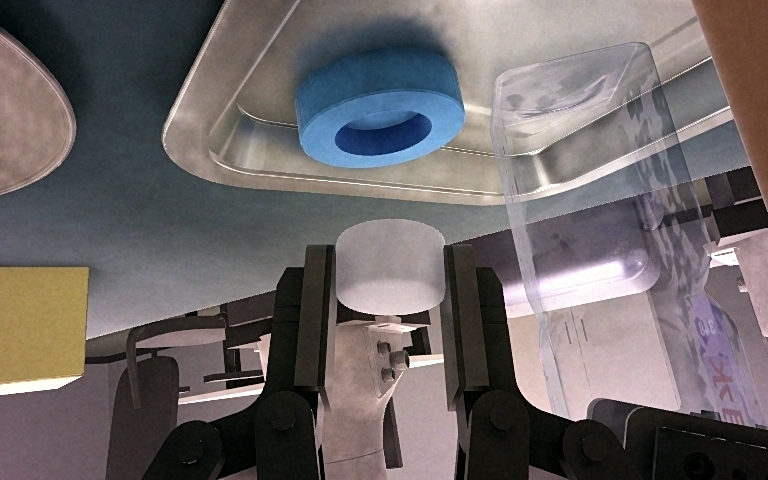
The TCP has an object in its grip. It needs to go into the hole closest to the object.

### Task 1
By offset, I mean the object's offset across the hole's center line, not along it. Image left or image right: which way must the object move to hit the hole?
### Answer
Image right
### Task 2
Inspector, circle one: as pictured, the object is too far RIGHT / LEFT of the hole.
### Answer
Left
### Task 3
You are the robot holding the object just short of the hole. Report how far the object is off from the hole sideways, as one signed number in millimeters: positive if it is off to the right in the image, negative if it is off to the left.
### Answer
-3.1 mm
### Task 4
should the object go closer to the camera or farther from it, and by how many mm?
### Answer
farther from the camera, 12.1 mm
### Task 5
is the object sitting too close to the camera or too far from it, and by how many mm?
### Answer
too close to the camera, 12.1 mm
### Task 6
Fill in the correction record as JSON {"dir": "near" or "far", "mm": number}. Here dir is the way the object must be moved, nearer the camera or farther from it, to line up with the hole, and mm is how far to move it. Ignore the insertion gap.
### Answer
{"dir": "far", "mm": 12.1}
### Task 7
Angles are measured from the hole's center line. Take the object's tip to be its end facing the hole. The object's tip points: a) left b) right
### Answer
b
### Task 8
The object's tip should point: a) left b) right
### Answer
a
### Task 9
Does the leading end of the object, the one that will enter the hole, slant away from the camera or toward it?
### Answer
away
